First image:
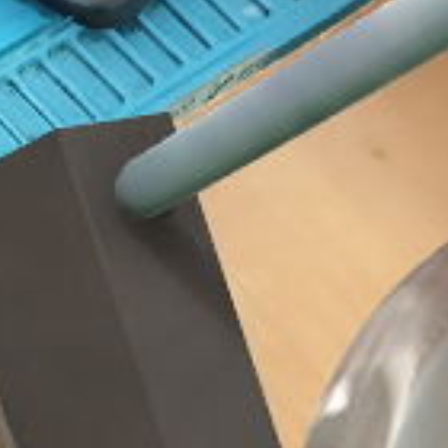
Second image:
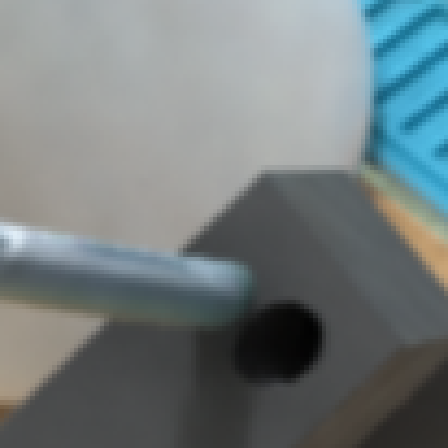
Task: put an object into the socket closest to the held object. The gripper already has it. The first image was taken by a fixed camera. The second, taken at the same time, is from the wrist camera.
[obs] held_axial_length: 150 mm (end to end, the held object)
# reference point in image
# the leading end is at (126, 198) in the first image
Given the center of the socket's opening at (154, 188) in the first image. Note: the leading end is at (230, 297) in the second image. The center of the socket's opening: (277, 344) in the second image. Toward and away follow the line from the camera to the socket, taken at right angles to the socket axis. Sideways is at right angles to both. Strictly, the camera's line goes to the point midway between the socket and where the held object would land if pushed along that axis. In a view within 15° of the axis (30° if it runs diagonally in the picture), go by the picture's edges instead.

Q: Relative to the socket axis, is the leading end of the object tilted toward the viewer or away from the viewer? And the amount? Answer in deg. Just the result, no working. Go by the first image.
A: 3 degrees away
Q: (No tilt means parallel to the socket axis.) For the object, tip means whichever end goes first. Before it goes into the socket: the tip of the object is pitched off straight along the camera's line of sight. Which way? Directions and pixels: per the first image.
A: Away from the lens
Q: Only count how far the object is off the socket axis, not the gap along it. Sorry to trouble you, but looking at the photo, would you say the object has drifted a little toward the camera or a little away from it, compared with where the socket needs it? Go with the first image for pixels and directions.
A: toward
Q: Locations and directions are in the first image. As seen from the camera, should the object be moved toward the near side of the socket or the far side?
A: far
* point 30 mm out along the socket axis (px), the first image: (371, 88)
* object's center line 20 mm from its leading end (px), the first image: (251, 121)
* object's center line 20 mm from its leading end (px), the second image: (143, 282)
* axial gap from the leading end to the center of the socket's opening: 0 mm
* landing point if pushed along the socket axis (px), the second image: (231, 297)
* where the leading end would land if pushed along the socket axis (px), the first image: (123, 199)
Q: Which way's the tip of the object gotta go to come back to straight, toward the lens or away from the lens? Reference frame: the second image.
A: Toward
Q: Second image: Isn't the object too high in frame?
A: Yes
